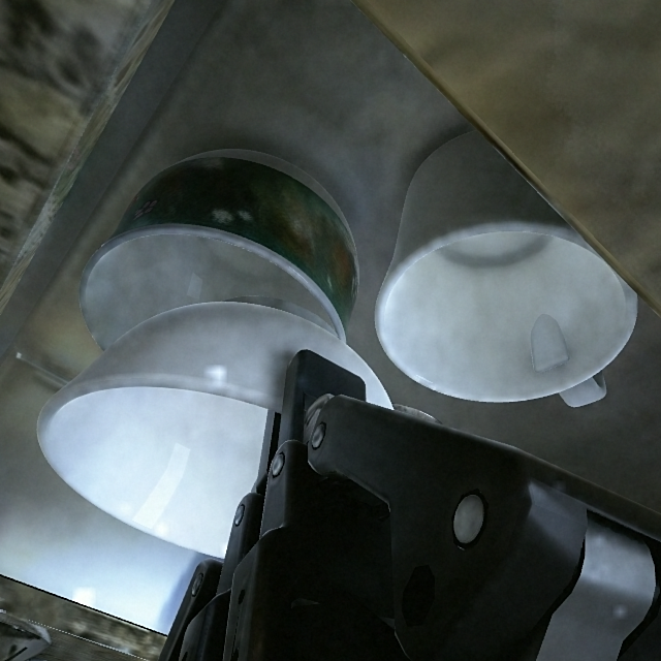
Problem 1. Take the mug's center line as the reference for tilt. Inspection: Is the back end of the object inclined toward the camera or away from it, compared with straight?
The back end is inclined 2° away from the camera.
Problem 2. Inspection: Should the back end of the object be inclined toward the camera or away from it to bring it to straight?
The back end should be inclined 2° toward the camera.
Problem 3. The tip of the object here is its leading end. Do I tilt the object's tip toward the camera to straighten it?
No.
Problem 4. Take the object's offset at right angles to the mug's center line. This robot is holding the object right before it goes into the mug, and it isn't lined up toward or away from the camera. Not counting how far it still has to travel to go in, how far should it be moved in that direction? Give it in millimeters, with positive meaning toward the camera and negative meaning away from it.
-18.9 mm
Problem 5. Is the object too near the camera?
Yes
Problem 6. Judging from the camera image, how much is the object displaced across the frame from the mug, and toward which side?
25.2 mm toward the right
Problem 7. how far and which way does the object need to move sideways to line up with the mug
25.2 mm left
